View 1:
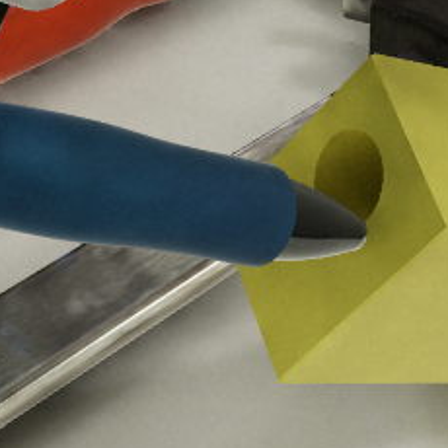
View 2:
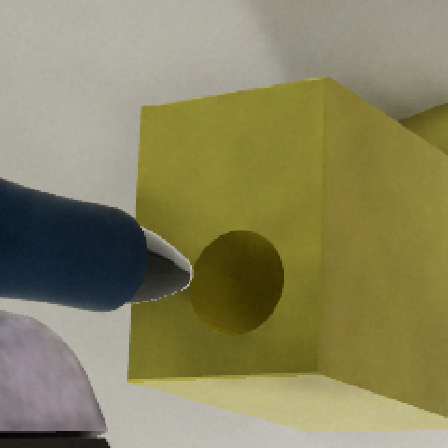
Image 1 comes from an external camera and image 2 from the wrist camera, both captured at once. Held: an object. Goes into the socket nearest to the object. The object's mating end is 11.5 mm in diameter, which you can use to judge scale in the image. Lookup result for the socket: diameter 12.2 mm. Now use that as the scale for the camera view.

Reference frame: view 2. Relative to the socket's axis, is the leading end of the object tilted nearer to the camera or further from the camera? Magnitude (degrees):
3° further
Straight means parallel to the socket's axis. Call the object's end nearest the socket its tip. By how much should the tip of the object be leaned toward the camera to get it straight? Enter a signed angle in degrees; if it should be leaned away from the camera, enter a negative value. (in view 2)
3°
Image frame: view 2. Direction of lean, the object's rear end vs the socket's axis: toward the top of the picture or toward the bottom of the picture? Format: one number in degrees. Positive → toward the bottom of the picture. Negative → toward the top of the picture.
+5
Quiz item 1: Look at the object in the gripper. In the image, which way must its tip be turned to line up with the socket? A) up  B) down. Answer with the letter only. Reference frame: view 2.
B
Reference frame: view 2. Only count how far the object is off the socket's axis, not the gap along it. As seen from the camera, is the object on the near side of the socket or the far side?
far
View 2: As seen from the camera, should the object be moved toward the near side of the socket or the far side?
near
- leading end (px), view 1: [355, 233]
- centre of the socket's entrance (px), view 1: [347, 179]
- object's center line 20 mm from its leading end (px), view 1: [229, 208]
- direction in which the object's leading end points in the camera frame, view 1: [0.65, 0.15, 0.74]
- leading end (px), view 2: [179, 274]
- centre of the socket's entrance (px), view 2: [235, 282]
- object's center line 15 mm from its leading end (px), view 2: [107, 259]
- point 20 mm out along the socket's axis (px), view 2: [139, 243]
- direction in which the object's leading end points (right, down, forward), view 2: [0.59, 0.14, 0.79]
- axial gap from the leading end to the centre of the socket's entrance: 1 mm
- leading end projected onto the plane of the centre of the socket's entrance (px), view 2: [183, 275]
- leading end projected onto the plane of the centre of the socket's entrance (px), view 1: [361, 234]
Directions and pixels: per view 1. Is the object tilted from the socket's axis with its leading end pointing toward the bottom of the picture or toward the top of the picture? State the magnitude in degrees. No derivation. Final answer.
4° down
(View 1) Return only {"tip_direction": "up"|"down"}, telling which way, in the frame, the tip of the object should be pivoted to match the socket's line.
{"tip_direction": "up"}
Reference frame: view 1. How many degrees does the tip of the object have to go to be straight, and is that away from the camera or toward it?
4°, toward the camera
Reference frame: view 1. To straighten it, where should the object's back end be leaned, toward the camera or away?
It should be leaned away from the camera.
